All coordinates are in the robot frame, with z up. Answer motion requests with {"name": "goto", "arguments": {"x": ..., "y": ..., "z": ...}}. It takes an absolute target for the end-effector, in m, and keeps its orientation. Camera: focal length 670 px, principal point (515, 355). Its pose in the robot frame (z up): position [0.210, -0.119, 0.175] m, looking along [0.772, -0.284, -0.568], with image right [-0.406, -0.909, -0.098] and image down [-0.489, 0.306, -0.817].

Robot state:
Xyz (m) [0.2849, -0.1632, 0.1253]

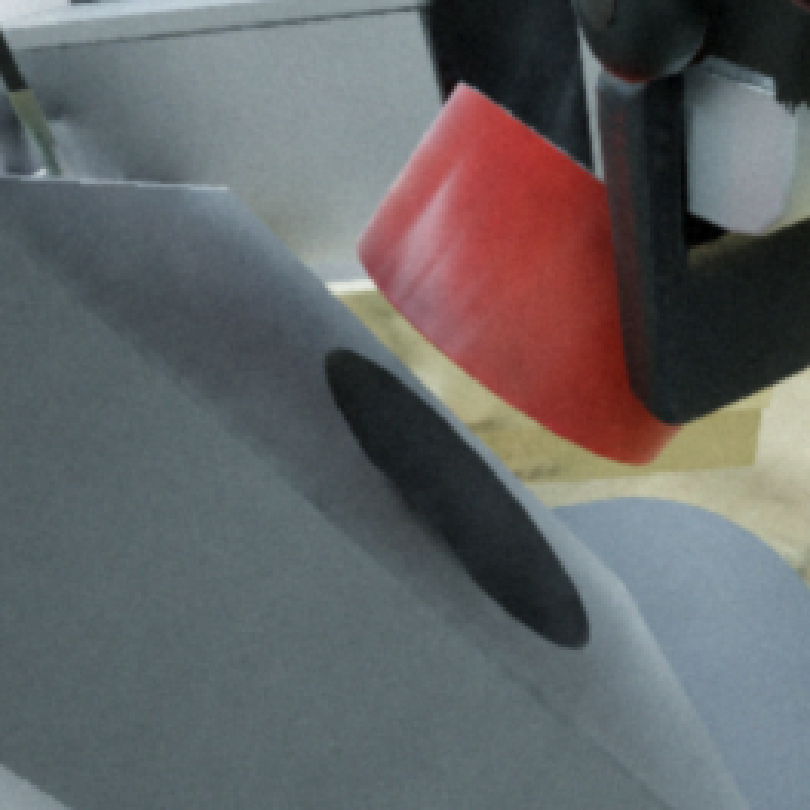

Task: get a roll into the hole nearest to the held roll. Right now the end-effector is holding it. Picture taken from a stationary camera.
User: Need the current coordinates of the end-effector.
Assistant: [0.2849, -0.1632, 0.1253]
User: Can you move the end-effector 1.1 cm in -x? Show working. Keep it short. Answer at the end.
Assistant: Now at [0.2849, -0.1632, 0.1253]
Move by [-0.0110, 0.0000, 0.0000]
x: 0.2849 - 0.0110 = 0.2739
y: -0.1632 + 0.0000 = -0.1632
z: 0.1253 + 0.0000 = 0.1253
So: {"name": "goto", "arguments": {"x": 0.2739, "y": -0.1632, "z": 0.1253}}
